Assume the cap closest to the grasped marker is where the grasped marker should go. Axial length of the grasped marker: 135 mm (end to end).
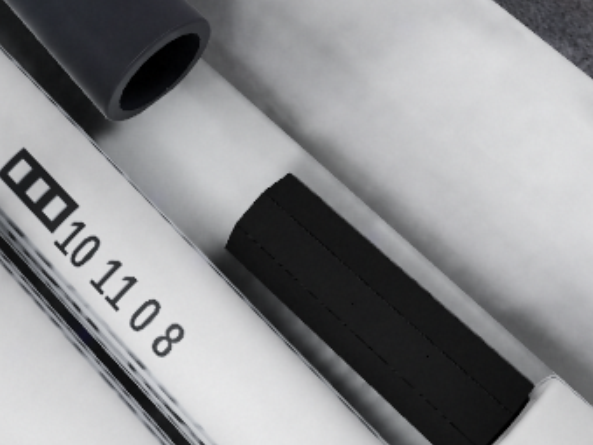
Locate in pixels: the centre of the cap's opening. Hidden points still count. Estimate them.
[158, 71]

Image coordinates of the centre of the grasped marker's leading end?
[261, 212]

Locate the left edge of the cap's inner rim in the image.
[119, 107]

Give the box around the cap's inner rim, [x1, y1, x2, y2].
[118, 31, 198, 109]

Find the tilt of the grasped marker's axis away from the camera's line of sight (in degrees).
76°

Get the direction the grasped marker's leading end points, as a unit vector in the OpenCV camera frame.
[-0.69, -0.63, 0.35]

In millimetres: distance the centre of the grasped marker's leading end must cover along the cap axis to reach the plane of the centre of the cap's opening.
25.5 mm

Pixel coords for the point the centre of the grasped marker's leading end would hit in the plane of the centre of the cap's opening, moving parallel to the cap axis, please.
[137, 78]

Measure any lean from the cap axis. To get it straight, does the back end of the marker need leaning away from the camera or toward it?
Away from the camera

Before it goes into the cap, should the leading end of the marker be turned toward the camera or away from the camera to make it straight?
toward

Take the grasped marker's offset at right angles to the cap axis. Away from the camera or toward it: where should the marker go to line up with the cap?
Away from it

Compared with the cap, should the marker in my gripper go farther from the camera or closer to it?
It should go farther from the camera.

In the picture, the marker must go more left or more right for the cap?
More right

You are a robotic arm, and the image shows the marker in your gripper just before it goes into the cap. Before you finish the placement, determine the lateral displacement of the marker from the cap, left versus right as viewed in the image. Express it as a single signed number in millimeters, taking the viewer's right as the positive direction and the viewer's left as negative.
-2.9 mm

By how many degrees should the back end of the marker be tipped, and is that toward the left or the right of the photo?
5°, toward the left.

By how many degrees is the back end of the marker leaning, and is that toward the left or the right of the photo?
5°, toward the right.

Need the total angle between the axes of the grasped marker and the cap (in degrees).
8°
